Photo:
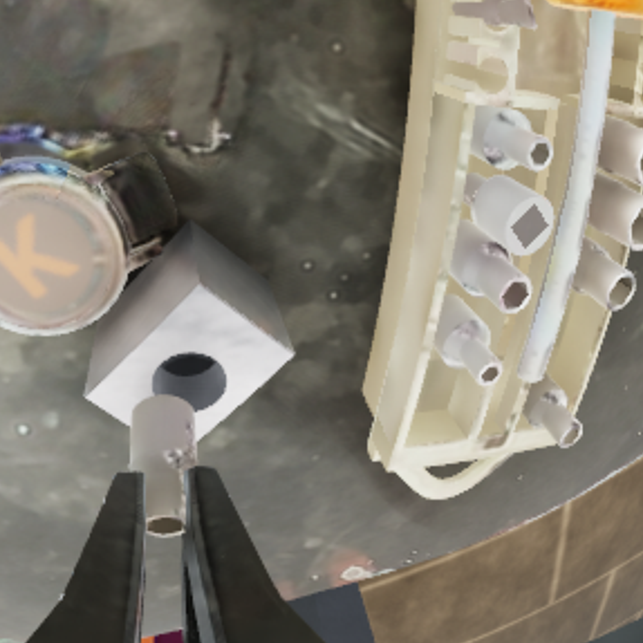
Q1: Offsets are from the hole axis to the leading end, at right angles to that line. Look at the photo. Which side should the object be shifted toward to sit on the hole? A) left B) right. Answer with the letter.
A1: B
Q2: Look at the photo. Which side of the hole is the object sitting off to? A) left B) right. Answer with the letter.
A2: A
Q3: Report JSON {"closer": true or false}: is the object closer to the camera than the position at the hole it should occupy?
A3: {"closer": false}
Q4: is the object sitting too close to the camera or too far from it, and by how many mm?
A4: too far from the camera, 3.0 mm
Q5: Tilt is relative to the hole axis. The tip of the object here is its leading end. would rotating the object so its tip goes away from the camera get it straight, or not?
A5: yes
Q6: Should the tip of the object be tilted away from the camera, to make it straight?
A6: Yes
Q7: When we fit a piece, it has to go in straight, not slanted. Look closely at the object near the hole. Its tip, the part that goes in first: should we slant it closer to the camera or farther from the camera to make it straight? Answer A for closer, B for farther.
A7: B
